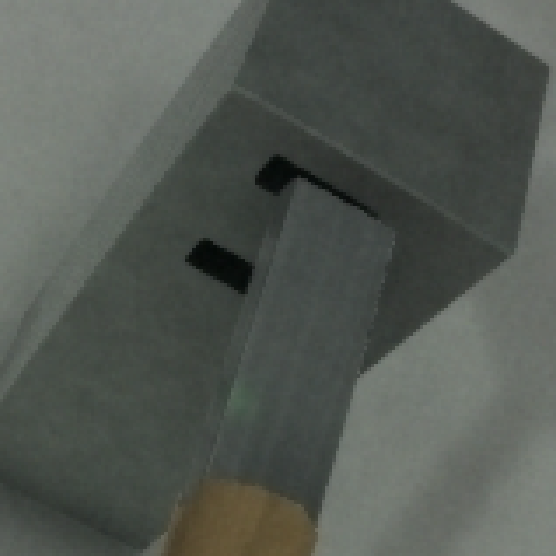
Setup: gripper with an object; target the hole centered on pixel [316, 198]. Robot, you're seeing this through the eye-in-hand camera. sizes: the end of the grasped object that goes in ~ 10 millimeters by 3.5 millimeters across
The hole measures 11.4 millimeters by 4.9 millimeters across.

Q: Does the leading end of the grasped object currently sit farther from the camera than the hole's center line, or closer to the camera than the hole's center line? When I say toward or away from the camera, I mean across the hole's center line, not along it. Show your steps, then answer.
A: Leading end at x=338, y=210, hole at x=316, y=198
Gap along the axis ≈ 6.9 mm
Pushed straight in, it lands at x=356, y=154
Its miss has a component of 53.8 px closer to the camera
Scale that way ≈ 7.66 px/mm
Offset = 53.8 / 7.66 = 7.0 mm
Answer: Closer
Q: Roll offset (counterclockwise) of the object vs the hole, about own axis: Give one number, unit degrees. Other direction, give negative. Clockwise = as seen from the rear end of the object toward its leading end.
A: -3
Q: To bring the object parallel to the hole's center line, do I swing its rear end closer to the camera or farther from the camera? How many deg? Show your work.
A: Leading end at x=338, y=210
30 mm back along its center line: x=243, y=533
If it were straight, that would be at x=242, y=508
The difference has a component of 27.5 px farther from the camera
At about 6.51 px/mm, that's 27.5 / 6.51 = 4.2 mm
Its rear end leans asin(4.2 / 30) = 8° that way, so its leading end points closer to the camera
Answer: Closer, 8°
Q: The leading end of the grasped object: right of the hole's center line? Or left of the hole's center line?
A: Right
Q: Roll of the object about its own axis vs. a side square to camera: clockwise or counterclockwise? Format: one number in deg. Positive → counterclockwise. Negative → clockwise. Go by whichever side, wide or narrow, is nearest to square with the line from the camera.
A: -22
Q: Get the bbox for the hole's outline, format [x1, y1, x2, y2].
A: [250, 152, 382, 242]
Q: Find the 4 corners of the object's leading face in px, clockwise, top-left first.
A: x=277, y=190, x=298, y=173, x=398, y=229, x=376, y=245
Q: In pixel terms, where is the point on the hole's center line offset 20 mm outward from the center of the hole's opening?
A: x=259, y=367
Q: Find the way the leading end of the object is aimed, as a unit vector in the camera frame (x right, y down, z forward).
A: [0.29, -0.91, 0.29]
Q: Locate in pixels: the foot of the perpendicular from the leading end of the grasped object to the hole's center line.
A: x=297, y=252
